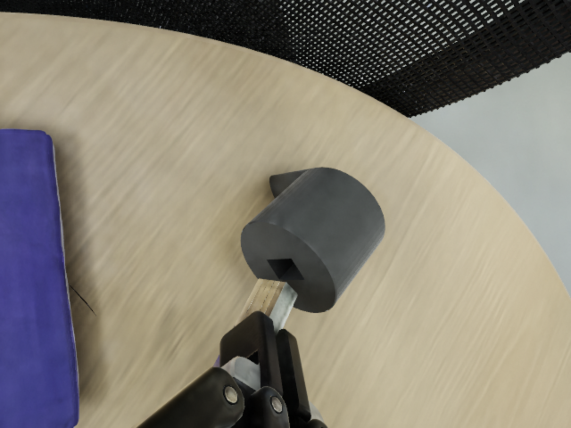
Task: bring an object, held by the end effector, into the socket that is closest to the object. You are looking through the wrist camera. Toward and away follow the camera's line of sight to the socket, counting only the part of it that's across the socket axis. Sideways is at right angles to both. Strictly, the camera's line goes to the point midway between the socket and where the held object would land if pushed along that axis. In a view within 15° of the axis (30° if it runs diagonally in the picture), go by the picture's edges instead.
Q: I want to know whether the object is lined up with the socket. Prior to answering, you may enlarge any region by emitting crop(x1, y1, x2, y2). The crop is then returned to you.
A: crop(240, 230, 340, 330)
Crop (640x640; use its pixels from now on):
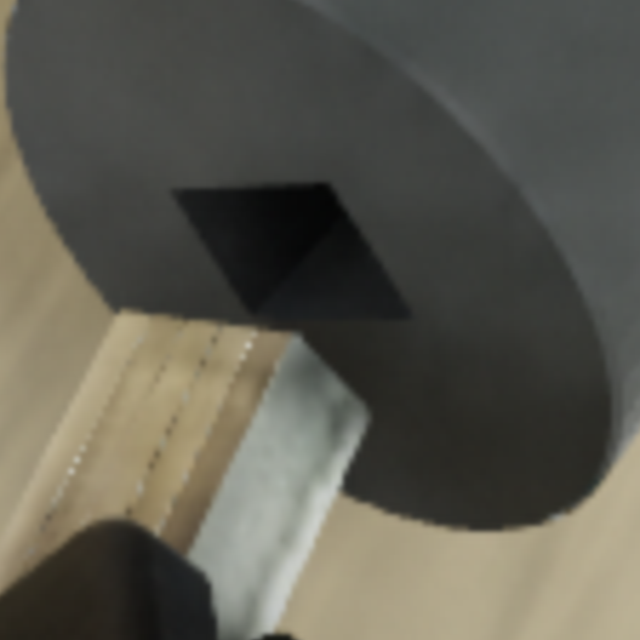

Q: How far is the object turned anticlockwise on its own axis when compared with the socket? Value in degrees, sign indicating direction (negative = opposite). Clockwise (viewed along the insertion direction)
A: -11

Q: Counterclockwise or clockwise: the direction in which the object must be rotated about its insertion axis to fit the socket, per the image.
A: counterclockwise

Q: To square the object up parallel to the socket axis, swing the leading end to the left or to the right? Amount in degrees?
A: 15 deg right

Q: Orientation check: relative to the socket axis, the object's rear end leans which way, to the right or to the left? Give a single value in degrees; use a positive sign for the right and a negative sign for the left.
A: 15

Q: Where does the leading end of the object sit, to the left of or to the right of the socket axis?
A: right

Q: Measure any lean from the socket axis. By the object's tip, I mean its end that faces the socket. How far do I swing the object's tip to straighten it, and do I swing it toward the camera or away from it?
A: 5°, away from the camera
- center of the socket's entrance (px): (289, 253)
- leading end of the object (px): (245, 357)
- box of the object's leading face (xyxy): [120, 306, 374, 410]
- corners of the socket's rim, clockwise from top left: (168, 189), (332, 182), (417, 319), (249, 317)
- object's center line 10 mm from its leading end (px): (182, 488)
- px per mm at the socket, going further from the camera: 7.4
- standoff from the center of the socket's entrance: 0.0083 m
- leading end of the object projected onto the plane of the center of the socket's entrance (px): (317, 277)
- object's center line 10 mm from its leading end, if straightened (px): (153, 461)
